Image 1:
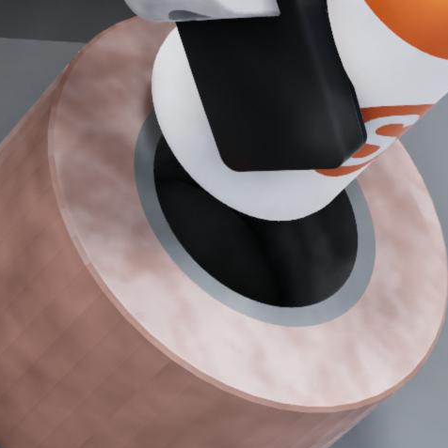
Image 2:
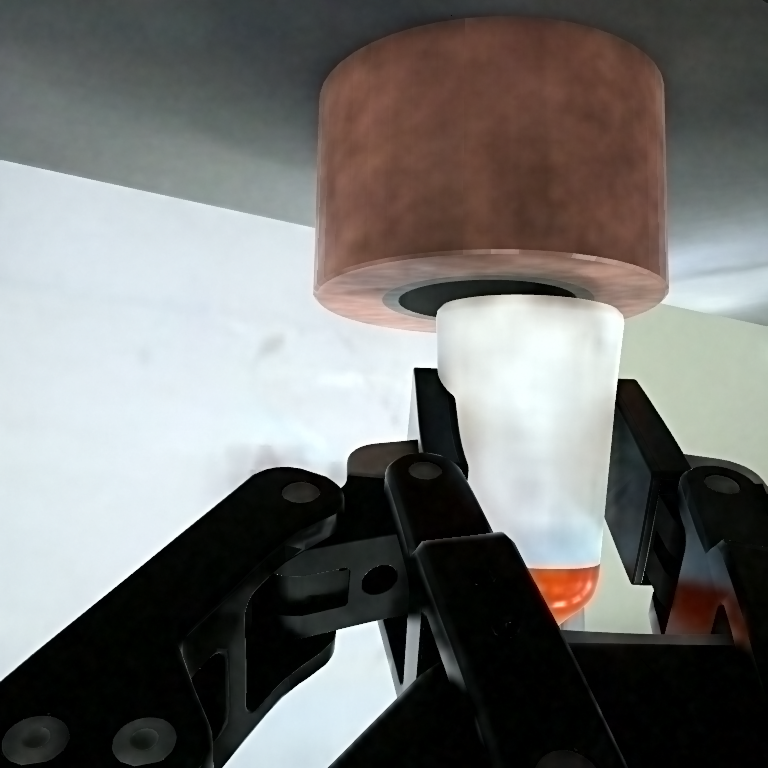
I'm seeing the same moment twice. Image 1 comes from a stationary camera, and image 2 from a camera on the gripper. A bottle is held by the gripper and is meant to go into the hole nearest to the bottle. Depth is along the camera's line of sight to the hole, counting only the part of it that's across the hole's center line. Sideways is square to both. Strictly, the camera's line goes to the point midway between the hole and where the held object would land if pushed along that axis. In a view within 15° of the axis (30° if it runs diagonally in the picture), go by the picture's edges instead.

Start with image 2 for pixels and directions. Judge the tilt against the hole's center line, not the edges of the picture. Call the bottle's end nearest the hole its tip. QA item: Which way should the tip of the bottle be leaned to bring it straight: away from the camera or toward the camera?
The tip should be leaned 4° away from the camera.
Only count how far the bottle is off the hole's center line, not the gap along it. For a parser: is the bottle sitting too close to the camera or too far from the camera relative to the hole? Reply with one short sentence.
It is too close to the camera.
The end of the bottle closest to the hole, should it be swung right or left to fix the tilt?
It should be swung left.
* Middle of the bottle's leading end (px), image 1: (245, 121)
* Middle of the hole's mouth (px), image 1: (257, 203)
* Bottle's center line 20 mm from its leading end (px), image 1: (320, 57)
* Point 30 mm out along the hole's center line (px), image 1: (366, 95)
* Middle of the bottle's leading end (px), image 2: (528, 308)
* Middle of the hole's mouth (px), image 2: (486, 302)
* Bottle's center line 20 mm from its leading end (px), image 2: (524, 414)
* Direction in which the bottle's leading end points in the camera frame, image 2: [0.05, -1.00, 0.06]
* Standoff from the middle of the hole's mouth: 3.4 mm
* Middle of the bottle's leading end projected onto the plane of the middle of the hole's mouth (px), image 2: (528, 290)
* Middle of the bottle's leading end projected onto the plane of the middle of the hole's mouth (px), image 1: (233, 133)
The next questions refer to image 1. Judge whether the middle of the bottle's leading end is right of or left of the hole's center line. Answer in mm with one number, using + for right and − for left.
-9.9
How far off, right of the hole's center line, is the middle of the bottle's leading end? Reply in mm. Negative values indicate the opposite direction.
-9.9
